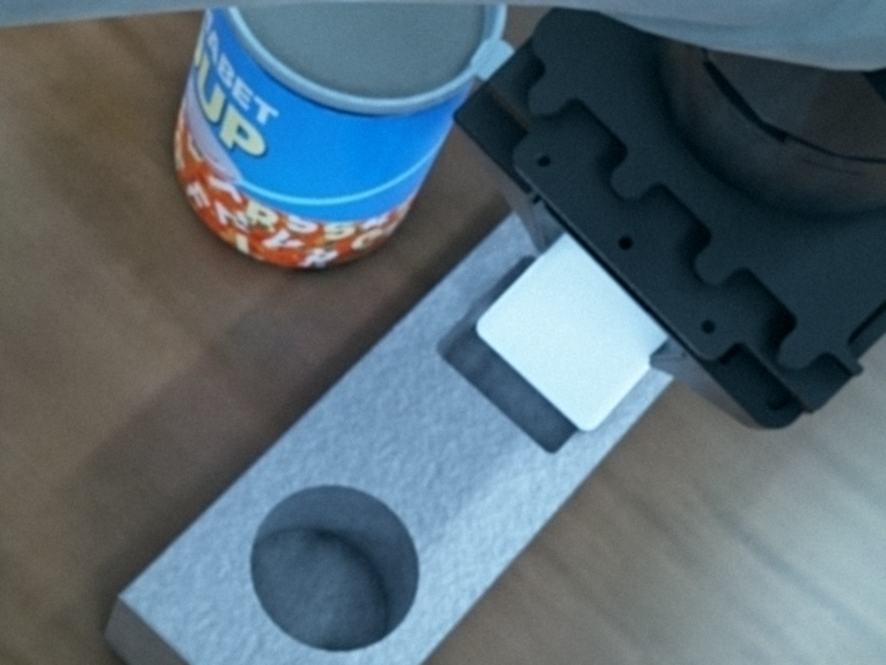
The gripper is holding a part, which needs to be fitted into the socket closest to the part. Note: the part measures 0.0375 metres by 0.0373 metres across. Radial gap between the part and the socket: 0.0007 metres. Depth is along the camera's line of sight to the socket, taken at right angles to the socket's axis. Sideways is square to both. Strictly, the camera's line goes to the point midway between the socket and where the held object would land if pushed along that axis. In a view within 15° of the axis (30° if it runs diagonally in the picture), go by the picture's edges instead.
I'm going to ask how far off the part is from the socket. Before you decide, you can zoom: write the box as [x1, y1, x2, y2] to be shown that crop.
[330, 30, 820, 520]
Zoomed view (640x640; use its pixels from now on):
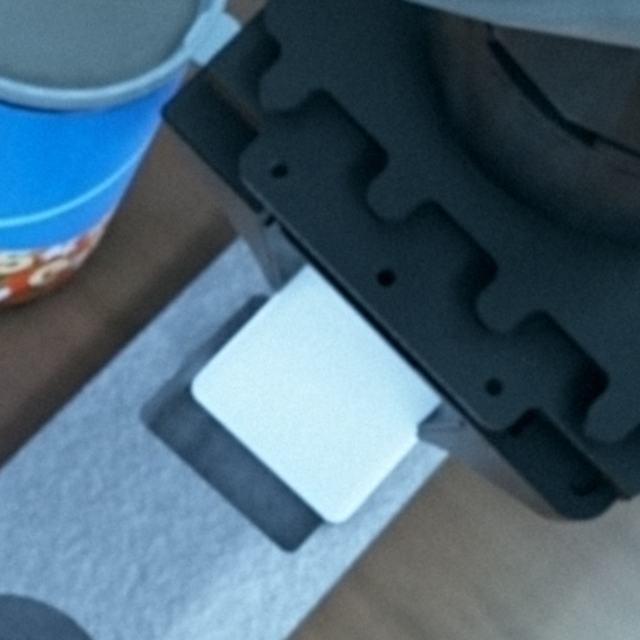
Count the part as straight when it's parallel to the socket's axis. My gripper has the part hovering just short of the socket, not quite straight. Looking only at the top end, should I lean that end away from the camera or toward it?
Away from the camera.
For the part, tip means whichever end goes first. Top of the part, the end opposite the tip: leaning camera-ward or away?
Camera-ward
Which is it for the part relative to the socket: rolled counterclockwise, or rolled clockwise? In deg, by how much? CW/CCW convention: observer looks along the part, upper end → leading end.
0 degrees
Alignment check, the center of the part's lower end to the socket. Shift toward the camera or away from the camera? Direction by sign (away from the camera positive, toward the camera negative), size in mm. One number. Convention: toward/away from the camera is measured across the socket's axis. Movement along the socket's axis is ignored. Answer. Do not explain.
-8.8
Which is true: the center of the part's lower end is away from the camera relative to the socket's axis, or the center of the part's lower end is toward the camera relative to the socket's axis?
away
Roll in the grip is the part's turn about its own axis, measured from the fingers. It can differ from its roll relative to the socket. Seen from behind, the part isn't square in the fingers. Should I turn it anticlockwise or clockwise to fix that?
clockwise
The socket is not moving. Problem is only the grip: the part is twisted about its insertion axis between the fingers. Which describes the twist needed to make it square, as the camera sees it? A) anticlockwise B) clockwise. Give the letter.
B
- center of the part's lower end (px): [321, 394]
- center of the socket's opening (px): [274, 420]
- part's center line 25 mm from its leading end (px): [364, 346]
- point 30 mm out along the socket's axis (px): [327, 351]
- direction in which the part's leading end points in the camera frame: [-0.23, 0.34, 0.91]
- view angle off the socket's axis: 30 degrees
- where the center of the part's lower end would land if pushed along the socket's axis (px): [315, 401]
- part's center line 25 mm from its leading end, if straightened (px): [367, 336]
